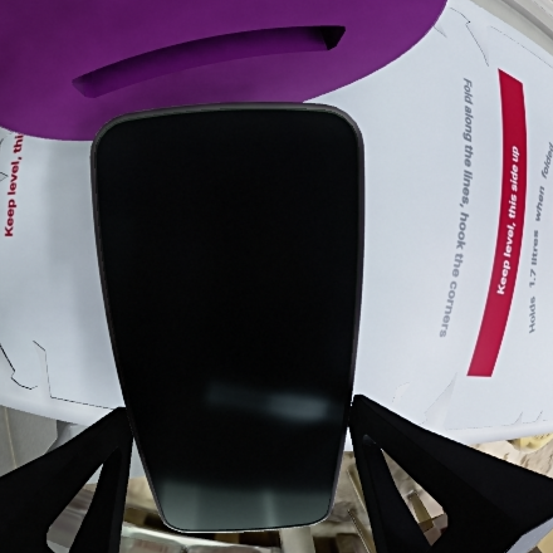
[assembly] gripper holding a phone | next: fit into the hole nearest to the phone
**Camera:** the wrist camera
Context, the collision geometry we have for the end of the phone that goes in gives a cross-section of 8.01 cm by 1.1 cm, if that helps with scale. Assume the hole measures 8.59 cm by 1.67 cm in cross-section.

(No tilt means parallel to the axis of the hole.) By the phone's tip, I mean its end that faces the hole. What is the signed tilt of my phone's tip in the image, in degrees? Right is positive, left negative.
11°
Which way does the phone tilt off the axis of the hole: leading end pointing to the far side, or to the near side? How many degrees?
near side, 4°
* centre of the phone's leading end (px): (224, 105)
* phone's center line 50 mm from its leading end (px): (231, 272)
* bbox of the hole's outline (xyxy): [68, 25, 348, 100]
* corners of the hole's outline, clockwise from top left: (68, 81), (348, 25), (333, 50), (88, 100)
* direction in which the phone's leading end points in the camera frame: [-0.03, -0.94, -0.33]
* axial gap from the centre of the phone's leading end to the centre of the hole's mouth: 21.6 mm
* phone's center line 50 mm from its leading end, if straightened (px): (262, 270)
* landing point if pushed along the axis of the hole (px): (210, 48)
